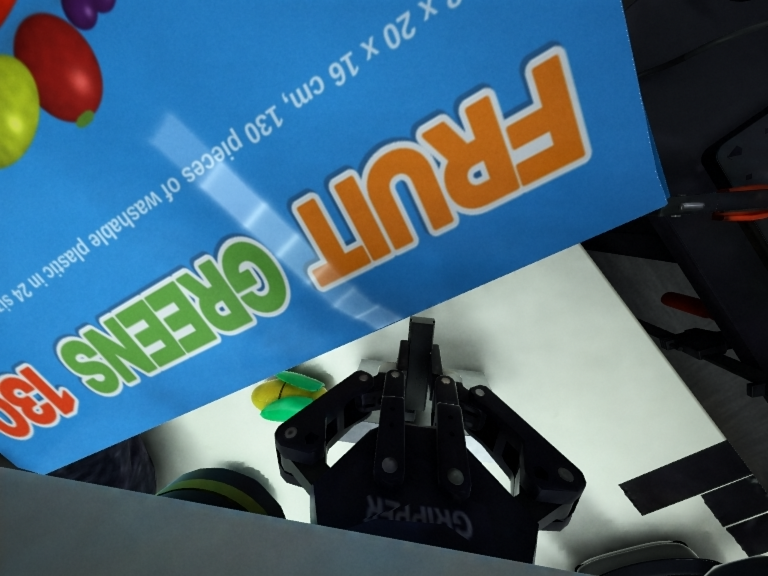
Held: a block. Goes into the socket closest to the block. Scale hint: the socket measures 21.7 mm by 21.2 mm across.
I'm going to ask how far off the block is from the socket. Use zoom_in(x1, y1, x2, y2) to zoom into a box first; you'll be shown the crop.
zoom_in(300, 290, 460, 450)
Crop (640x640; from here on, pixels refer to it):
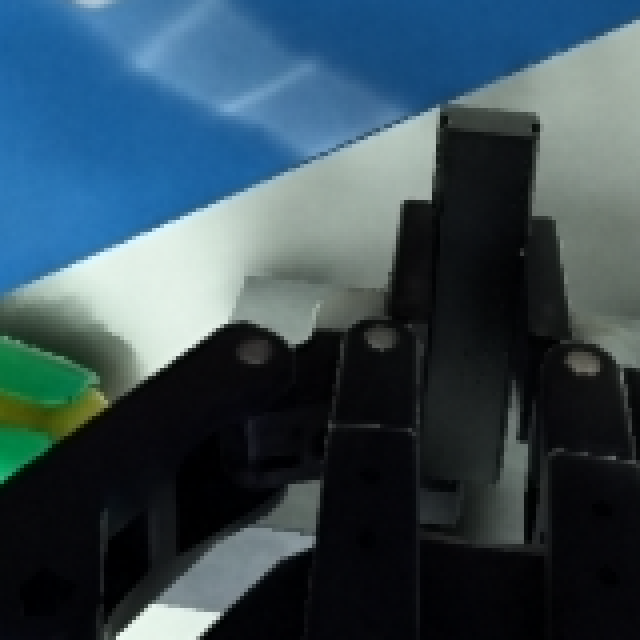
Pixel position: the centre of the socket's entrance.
x=407, y=479
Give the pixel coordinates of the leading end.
x=454, y=453
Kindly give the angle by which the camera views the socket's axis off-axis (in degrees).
50
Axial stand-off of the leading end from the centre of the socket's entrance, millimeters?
6 mm
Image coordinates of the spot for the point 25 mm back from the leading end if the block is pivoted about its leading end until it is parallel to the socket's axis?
x=465, y=340
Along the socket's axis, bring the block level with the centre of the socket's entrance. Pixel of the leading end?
x=451, y=478
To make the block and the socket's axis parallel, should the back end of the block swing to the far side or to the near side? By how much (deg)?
3 deg to the near side
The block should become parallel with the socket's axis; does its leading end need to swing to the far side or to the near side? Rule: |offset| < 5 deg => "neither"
neither
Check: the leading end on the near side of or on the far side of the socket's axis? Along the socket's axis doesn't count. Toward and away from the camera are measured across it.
far side
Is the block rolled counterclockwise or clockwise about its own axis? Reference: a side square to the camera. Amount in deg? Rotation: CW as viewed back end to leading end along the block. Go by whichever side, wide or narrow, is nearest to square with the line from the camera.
2 deg counterclockwise
